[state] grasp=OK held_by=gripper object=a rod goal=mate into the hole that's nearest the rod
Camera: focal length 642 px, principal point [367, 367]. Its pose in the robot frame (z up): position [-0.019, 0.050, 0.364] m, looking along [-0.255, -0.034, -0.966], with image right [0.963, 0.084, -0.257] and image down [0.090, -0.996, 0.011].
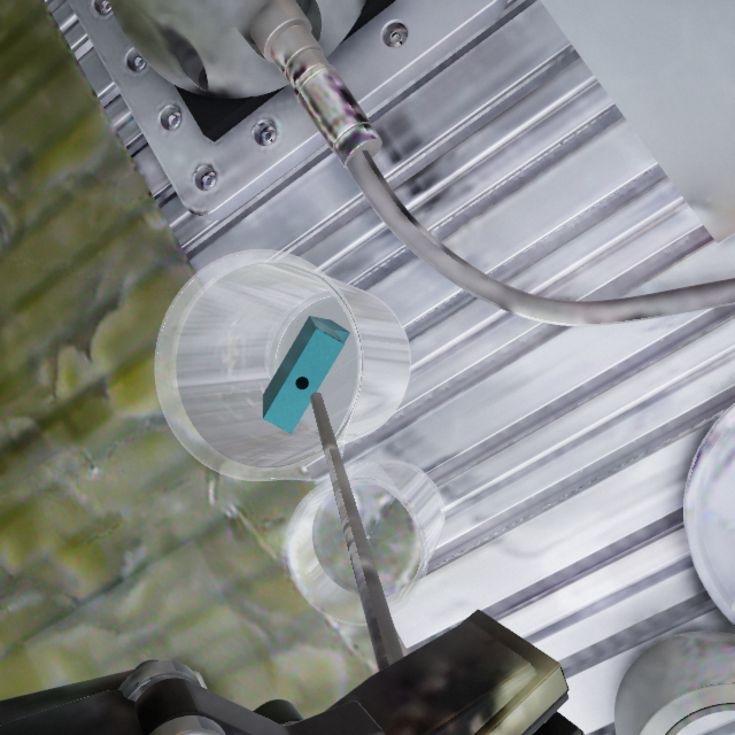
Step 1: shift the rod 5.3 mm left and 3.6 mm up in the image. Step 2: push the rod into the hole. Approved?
Not yet. Tilt the rod's back end 3° up in the image, pivoting on its leading end. Then make that move, and push it straight in.

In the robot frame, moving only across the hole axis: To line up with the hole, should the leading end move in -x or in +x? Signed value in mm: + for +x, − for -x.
-5.0

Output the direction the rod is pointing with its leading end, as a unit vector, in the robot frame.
[-0.42, 0.20, -0.89]

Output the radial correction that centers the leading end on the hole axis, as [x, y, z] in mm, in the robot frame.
[-5.0, 3.0, 2.8]

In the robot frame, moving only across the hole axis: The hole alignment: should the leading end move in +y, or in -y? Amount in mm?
3.0 mm +y

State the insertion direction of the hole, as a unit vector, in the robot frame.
[-0.42, 0.14, -0.90]

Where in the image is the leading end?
[315, 396]

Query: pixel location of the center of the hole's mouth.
[302, 383]

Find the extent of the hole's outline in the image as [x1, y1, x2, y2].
[295, 376, 308, 389]

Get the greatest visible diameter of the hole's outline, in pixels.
14

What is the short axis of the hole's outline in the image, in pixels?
13

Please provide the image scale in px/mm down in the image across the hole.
2.1

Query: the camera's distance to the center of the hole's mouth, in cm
30.1 cm

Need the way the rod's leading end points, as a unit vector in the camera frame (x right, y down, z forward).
[-0.16, -0.24, 0.96]

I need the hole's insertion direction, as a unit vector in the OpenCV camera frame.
[-0.16, -0.19, 0.97]

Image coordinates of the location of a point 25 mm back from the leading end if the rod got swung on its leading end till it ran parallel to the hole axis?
[320, 410]
